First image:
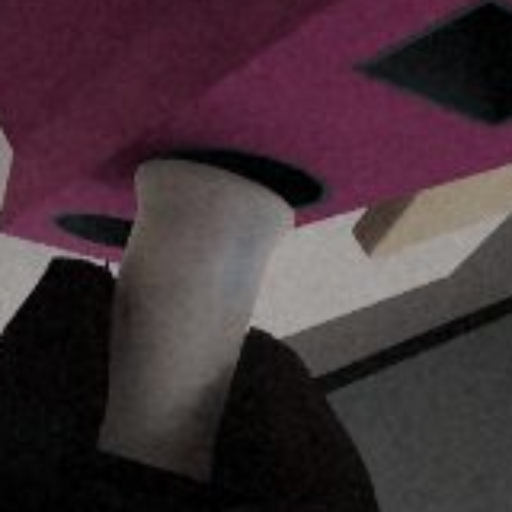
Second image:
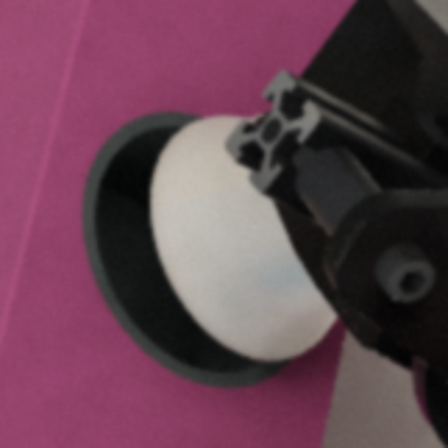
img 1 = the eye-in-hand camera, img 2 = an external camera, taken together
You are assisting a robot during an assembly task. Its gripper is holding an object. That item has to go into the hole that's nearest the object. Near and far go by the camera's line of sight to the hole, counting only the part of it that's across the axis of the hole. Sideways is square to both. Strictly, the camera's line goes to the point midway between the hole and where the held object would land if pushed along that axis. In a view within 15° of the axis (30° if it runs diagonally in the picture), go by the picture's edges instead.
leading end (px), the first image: (216, 193)
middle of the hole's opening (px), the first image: (238, 181)
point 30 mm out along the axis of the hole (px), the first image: (211, 344)
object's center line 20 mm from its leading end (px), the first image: (183, 297)
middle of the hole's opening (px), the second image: (201, 248)
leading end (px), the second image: (239, 241)
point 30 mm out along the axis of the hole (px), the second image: (364, 161)
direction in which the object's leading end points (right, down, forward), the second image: [-0.61, 0.29, 0.74]
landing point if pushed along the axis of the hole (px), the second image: (224, 249)
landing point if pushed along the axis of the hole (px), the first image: (219, 178)
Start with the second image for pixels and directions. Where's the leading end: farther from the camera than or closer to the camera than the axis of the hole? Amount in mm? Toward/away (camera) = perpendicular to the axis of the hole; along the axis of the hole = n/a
3.3 mm farther
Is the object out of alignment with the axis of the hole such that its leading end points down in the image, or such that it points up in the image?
up
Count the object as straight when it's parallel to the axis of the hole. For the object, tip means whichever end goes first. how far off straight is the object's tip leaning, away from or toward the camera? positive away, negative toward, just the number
-7°
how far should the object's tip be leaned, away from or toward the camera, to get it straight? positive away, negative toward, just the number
+7°
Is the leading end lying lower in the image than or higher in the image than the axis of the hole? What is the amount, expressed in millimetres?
1.3 mm lower
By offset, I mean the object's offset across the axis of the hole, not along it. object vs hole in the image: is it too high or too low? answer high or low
low
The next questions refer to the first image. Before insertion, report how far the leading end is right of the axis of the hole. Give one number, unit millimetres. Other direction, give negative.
-3.5
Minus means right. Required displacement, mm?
-3.5 mm
